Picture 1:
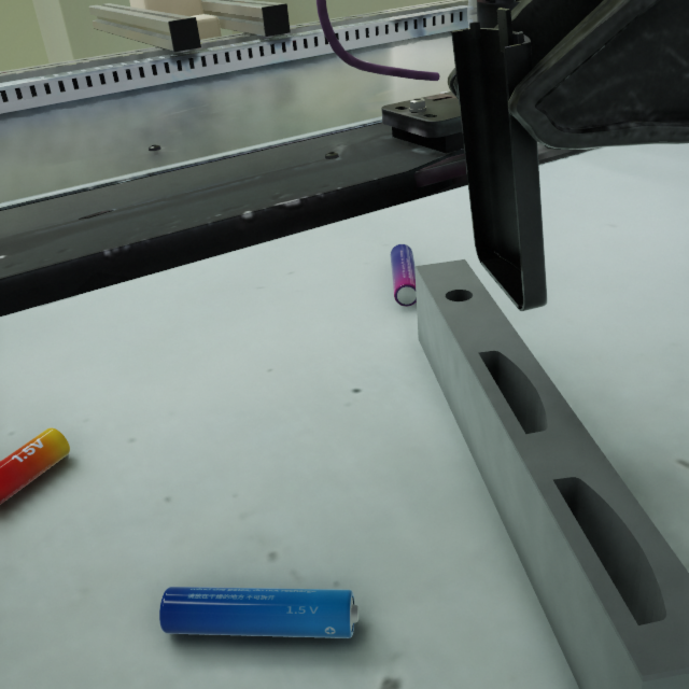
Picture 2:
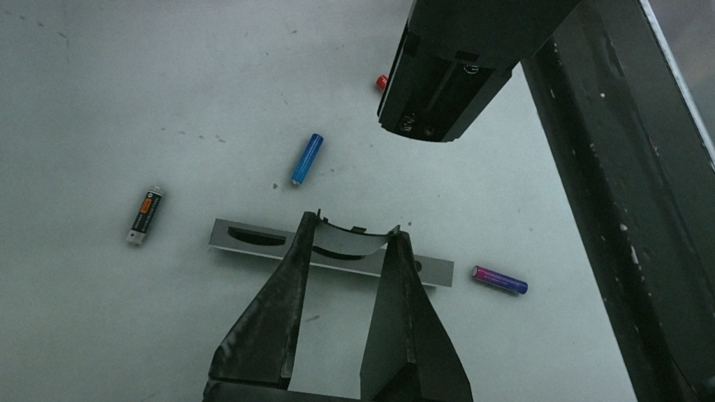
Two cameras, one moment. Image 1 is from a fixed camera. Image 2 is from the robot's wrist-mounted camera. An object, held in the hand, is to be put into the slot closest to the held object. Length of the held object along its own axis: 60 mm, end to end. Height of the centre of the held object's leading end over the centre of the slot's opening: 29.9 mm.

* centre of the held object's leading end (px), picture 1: (515, 282)
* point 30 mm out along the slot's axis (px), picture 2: (340, 248)
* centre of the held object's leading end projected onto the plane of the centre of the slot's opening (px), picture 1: (512, 386)
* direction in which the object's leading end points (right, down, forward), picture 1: [0.18, 0.87, 0.46]
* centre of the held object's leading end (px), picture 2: (341, 247)
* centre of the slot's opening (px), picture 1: (516, 387)
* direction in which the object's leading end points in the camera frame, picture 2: [-0.18, 0.30, 0.94]
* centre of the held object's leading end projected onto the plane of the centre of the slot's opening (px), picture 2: (338, 251)
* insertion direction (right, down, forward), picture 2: [-0.12, 0.23, 0.96]
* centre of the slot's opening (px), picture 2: (337, 252)
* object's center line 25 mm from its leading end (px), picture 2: (348, 239)
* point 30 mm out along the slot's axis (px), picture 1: (519, 281)
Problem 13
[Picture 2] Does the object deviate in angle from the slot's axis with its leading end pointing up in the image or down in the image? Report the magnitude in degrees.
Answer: 5° down
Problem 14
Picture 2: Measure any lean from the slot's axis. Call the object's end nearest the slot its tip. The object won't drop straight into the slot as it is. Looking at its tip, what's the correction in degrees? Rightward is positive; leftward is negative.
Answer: +3°
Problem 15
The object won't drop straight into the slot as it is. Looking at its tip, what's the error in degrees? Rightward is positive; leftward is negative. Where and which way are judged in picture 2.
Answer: -3°
